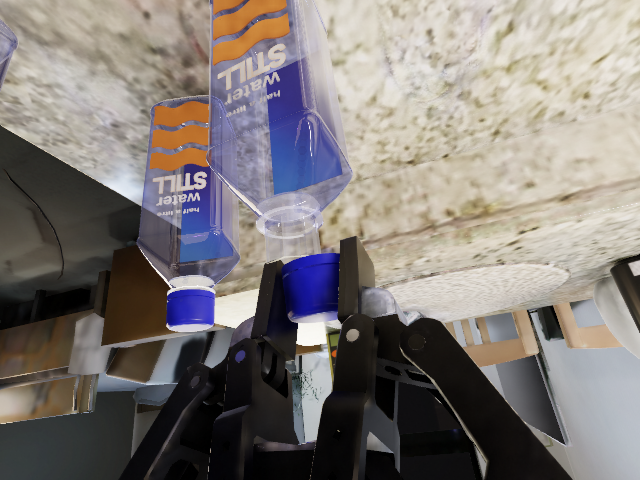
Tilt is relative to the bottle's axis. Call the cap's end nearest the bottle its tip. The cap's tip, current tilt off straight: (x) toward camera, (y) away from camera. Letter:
x

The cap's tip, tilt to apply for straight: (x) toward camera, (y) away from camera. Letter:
y

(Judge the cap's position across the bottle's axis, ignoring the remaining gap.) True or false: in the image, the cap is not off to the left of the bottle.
True

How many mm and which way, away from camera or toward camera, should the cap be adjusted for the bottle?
6.2 mm away from the camera.
